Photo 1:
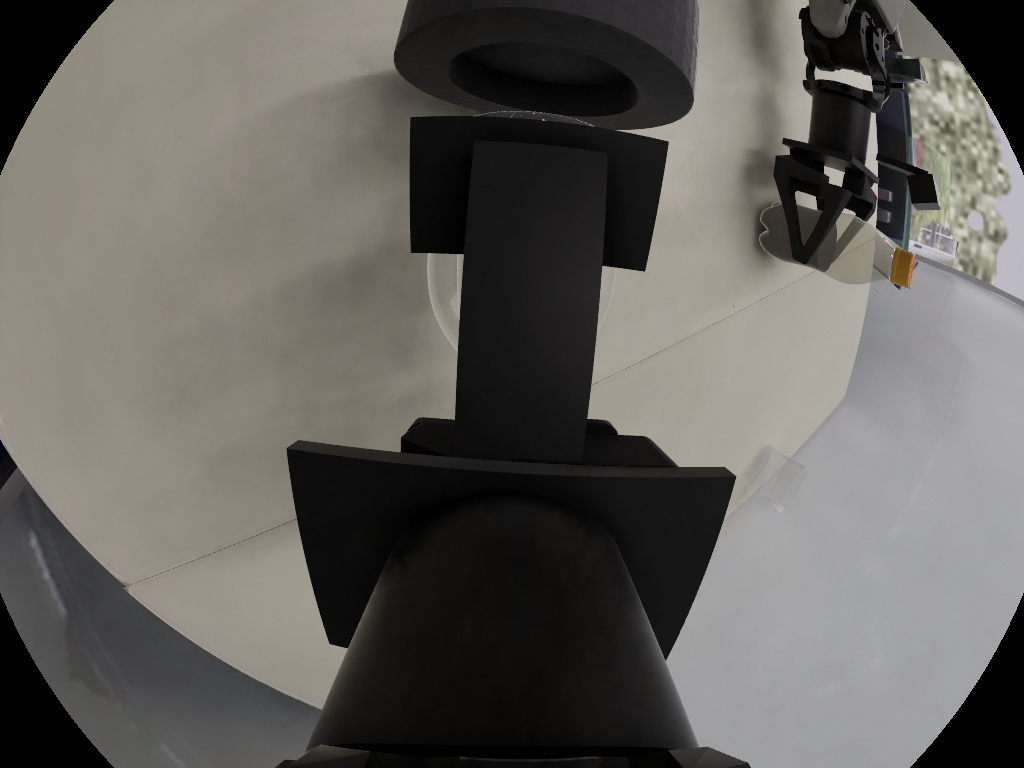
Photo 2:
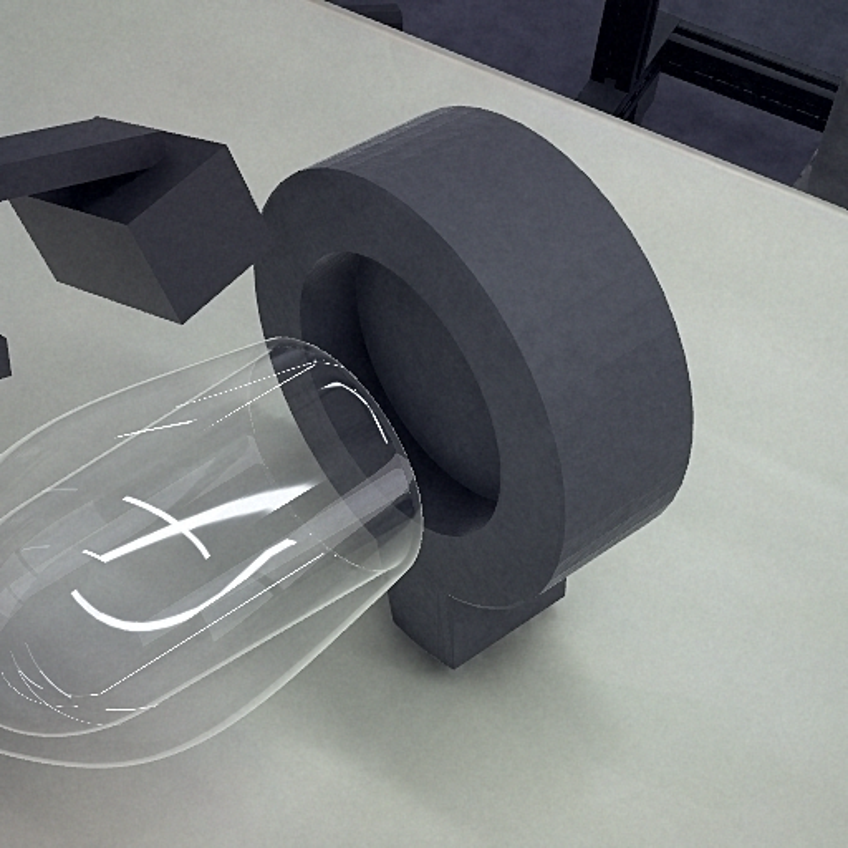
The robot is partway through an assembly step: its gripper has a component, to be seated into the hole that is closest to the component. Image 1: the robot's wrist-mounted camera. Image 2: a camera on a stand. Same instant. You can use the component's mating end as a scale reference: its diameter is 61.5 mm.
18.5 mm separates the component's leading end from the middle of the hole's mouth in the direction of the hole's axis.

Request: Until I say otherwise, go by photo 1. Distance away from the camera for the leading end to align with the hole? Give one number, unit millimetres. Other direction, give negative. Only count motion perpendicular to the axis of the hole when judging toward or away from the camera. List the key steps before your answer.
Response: Photo 1: leading end at [532, 134], hole at [542, 85]
Photo 2: leading end at [331, 458], hole at [395, 397]
Let g be the gap along the axis, d the offset away from photo 1's camera, and s the offset to the right in photo 1
s ≈ -0.7 mm
In photo 1 it looks 19.4 mm out along the axis: 0.93 g + 0.38 d = 19.4
In photo 2 it looks 4.8 mm across the axis (down is positive): 0.86 d + 0.52 s = 4.8
Solving: g = 18.4 mm, d = 6.0 mm
Final answer: -6.0

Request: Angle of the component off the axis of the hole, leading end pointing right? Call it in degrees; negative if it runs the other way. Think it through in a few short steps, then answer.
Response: Leading end at [532, 134]
10 mm back along its center line: [530, 160]
If it were straight, that would be at [527, 160]
The difference has a component of 2.2 px right
At about 2.78 px/mm, that's 2.2 / 2.78 = 0.8 mm
Its tail end leans asin(0.8 / 10) = 5° that way, so its leading end points left
Final answer: -5

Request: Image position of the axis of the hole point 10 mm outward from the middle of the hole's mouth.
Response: [538, 109]

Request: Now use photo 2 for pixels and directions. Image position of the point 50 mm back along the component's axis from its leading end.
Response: [140, 573]

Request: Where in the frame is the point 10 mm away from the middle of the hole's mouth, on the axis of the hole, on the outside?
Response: [358, 417]

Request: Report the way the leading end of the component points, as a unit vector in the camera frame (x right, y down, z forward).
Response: [0.72, -0.44, 0.54]

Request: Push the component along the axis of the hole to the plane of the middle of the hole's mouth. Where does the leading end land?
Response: [399, 420]

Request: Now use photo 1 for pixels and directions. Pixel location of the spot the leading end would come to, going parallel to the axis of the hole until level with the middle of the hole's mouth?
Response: [539, 90]

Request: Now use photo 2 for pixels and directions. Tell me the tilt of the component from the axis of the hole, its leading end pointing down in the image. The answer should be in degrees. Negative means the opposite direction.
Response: -1

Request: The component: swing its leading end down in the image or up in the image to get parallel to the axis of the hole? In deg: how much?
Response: Down, 1°

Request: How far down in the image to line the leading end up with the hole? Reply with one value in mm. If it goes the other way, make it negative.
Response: -4.8

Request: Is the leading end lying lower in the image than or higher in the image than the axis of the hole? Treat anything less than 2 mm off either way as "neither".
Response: Lower
